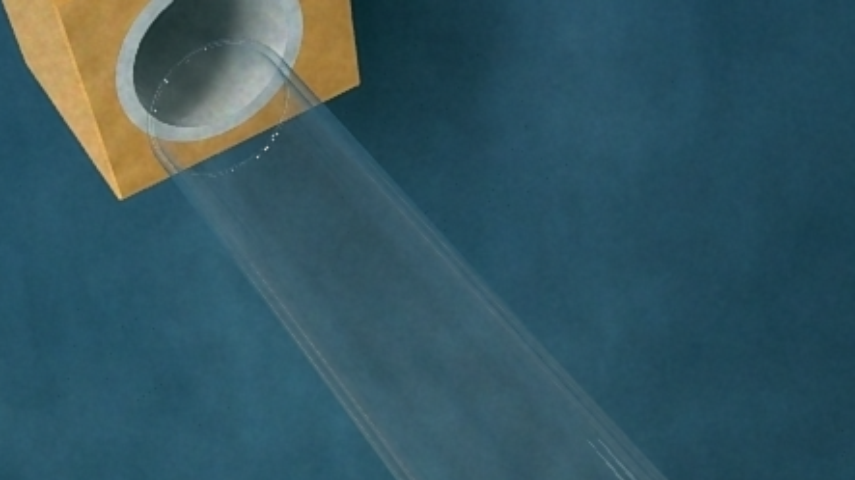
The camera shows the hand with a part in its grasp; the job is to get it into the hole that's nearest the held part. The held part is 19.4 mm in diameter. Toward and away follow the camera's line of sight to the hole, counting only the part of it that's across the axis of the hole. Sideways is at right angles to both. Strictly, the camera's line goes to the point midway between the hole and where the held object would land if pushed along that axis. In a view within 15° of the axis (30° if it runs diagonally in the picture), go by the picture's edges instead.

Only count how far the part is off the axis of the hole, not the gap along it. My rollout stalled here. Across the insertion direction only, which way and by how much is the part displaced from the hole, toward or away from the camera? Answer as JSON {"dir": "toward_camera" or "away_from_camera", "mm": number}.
{"dir": "away_from_camera", "mm": 2.3}
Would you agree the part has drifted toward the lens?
No
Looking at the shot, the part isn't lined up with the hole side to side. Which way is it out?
Left
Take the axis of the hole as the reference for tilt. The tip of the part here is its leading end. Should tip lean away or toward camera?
toward
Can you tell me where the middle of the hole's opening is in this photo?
[211, 55]
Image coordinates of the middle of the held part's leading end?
[219, 109]
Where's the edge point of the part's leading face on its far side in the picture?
[257, 155]
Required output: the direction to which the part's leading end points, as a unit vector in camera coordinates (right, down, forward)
[-0.48, -0.64, 0.60]
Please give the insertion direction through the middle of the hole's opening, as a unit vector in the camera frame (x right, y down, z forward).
[-0.51, -0.69, 0.51]
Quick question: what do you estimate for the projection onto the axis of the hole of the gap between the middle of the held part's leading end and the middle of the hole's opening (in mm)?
5.5 mm
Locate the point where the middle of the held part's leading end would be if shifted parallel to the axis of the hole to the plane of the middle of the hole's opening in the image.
[199, 83]
